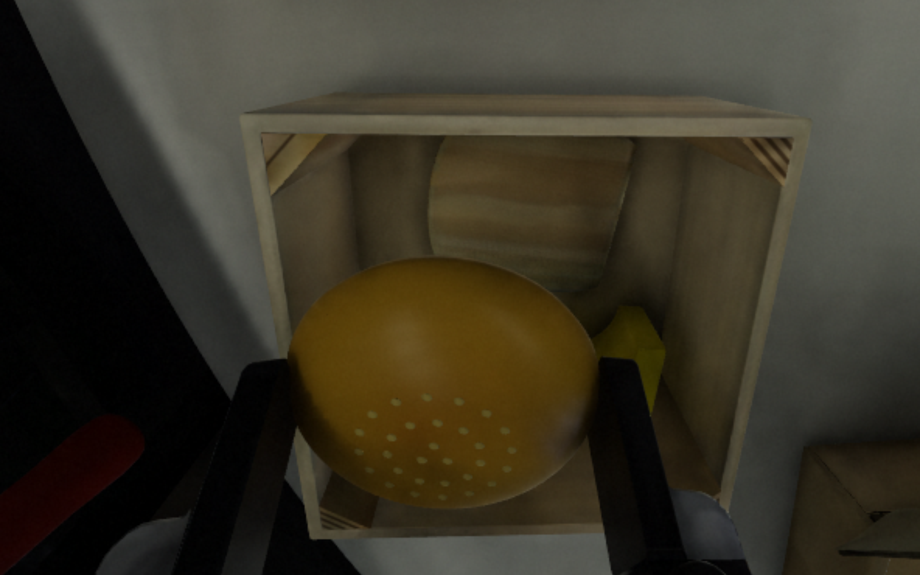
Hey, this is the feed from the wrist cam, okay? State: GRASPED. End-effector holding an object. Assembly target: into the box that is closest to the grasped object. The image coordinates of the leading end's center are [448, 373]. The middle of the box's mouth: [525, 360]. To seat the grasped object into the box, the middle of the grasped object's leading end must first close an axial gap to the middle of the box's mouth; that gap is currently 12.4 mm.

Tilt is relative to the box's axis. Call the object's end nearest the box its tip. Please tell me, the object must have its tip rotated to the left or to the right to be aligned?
To the left.
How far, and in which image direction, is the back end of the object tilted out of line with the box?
2° to the left
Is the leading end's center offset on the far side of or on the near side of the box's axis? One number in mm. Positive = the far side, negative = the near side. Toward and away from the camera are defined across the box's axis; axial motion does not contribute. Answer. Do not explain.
-5.0
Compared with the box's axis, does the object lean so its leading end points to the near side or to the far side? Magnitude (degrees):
9° to the near side
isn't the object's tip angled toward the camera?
yes
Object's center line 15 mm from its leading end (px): [439, 427]
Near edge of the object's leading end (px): [444, 251]
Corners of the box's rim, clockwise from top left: [257, 131], [793, 136], [714, 522], [321, 530]
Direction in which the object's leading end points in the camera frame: [0.00, -0.47, 0.88]
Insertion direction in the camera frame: [-0.03, -0.32, 0.95]
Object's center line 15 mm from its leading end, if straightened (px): [440, 419]
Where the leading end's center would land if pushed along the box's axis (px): [452, 343]
